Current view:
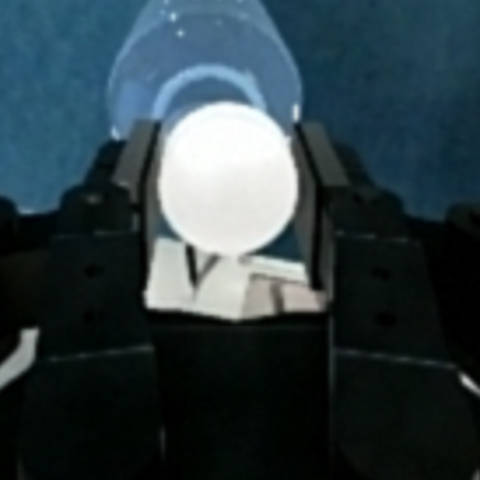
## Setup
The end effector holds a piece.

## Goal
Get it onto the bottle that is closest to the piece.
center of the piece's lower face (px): [226, 167]
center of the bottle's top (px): [209, 122]

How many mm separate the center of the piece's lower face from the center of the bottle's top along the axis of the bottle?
Unclear at this size: probably 12 to 30 mm. A closer look would help.
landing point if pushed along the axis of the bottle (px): [224, 137]

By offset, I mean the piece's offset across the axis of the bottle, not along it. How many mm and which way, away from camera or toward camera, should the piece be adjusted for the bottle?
4.4 mm toward the camera.

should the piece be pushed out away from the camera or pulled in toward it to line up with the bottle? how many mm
pulled in toward the camera, 4.4 mm

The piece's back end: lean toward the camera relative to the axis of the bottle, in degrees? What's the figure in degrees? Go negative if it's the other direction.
6

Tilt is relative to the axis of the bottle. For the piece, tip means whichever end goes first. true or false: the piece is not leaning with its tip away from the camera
false
